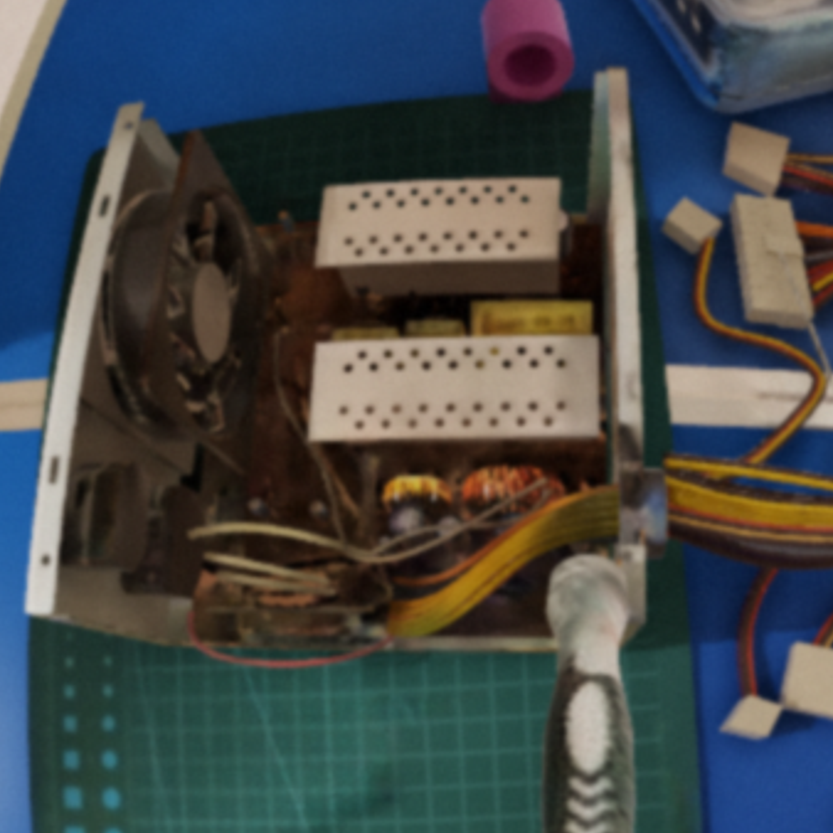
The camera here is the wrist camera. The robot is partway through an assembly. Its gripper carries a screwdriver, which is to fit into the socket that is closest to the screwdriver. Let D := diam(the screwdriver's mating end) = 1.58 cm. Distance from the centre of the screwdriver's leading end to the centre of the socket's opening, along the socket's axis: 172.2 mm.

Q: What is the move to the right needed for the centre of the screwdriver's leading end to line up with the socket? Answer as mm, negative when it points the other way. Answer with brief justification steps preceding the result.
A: Leading end at (588, 580), socket at (530, 66)
Gap along the axis ≈ 172.2 mm
Pushed straight in, it lands at (516, 62)
Its miss has a component of 12.9 px to the left
Scale that way ≈ 3.24 px/mm
Offset = 12.9 / 3.24 = 4.0 mm
Answer: 4.0

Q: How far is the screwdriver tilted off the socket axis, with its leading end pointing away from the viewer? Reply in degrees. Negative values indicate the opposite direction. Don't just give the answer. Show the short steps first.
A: If it were straight, the screwdriver would be seen about 69° from end-on
It's seen about 45° from end-on
Its back end leans 69 - 45 = 24° toward the viewer, so its leading end points away from the viewer
Answer: 24

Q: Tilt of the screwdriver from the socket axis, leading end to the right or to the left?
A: Right

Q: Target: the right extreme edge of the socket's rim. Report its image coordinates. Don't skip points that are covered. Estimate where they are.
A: (557, 62)

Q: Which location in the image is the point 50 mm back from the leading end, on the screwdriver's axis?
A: (587, 799)

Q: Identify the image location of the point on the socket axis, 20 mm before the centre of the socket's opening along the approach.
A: (536, 102)

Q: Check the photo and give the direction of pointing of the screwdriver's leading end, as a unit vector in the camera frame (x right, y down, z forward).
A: [0.04, -0.70, 0.72]
